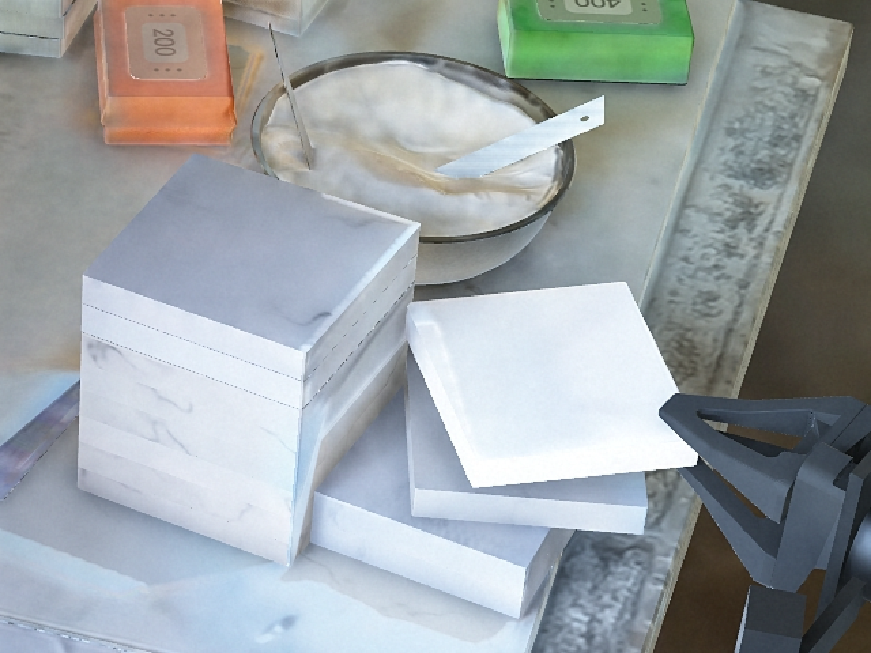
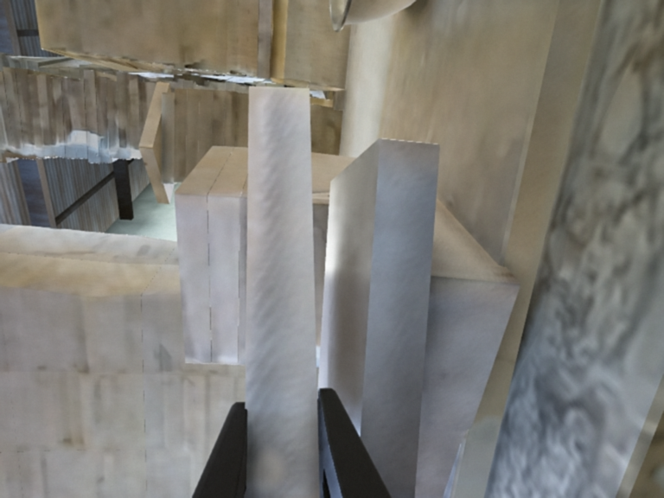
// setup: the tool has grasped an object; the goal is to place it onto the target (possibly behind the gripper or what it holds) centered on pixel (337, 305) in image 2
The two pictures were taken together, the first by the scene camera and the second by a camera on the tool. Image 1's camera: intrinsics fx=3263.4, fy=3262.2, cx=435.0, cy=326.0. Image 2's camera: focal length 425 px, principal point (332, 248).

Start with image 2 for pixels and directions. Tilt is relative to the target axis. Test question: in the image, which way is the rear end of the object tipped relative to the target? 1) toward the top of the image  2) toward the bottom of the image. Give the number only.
2
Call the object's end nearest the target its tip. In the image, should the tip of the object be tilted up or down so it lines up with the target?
down
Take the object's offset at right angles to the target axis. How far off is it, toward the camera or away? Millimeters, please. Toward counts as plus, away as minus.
+8.7 mm
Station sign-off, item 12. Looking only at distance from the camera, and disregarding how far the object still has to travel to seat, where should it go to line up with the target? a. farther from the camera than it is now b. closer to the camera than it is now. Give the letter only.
a
